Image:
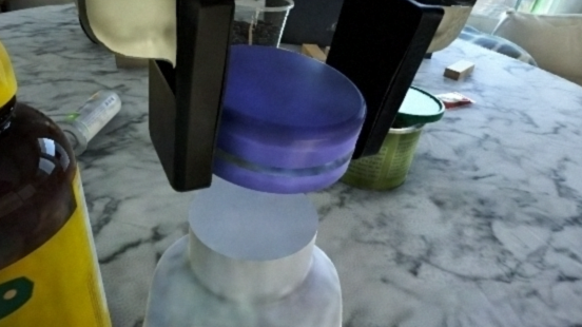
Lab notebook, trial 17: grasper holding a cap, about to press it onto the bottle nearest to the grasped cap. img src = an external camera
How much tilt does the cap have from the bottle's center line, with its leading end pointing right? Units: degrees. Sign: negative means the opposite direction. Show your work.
Leading end at [267, 138]
10 mm back along its center line: [274, 101]
If it were straight, that would be at [271, 99]
The difference has a component of 4.0 px right
At about 4.53 px/mm, that's 4.0 / 4.53 = 0.9 mm
Its rear end leans asin(0.9 / 10) = 5° that way, so its leading end points left
=> -5
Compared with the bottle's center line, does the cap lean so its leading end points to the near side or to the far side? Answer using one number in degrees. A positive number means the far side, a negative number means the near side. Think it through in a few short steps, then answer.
If it were straight, the cap would be seen about 60° from end-on
It's seen about 57° from end-on
Its rear end leans 60 - 57 = 3° to the near side, so its leading end points to the far side
=> 3
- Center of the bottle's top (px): [254, 212]
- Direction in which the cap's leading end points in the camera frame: [-0.20, 0.78, 0.60]
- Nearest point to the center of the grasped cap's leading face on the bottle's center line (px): [261, 134]
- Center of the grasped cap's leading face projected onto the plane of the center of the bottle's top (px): [259, 215]
